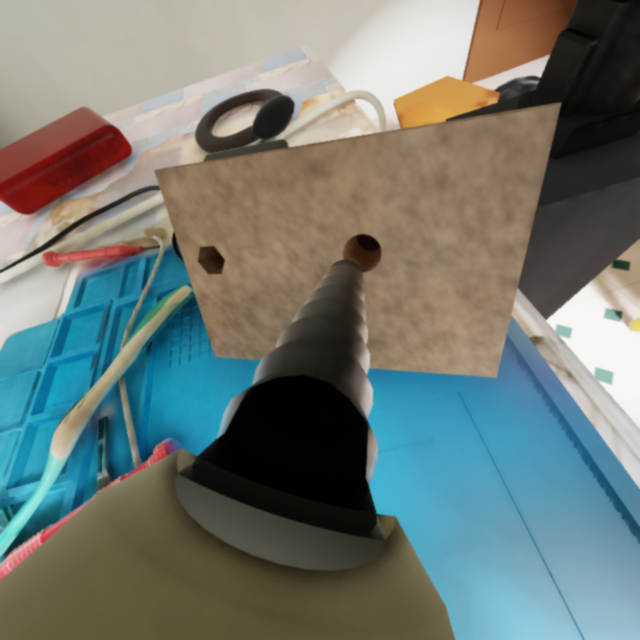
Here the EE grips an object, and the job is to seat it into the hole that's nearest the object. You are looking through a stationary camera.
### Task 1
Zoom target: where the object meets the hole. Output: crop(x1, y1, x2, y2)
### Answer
crop(210, 140, 430, 360)
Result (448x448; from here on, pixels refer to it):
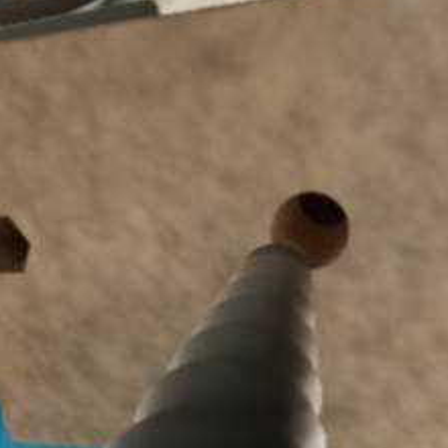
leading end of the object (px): [275, 278]
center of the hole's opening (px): [309, 232]
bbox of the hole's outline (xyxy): [271, 191, 349, 269]
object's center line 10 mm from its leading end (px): [261, 326]
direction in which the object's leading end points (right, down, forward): [0.18, -0.49, 0.85]
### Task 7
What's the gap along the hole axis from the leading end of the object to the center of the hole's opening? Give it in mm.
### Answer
Hard to tell when looking along the axis: roughly 29 to 40 mm. A look from the side would settle it.
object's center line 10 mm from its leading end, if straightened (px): [251, 320]
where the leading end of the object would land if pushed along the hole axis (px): [316, 206]
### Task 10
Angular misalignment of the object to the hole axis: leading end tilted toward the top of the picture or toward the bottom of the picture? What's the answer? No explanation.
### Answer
up
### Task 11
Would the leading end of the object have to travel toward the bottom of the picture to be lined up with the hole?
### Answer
yes
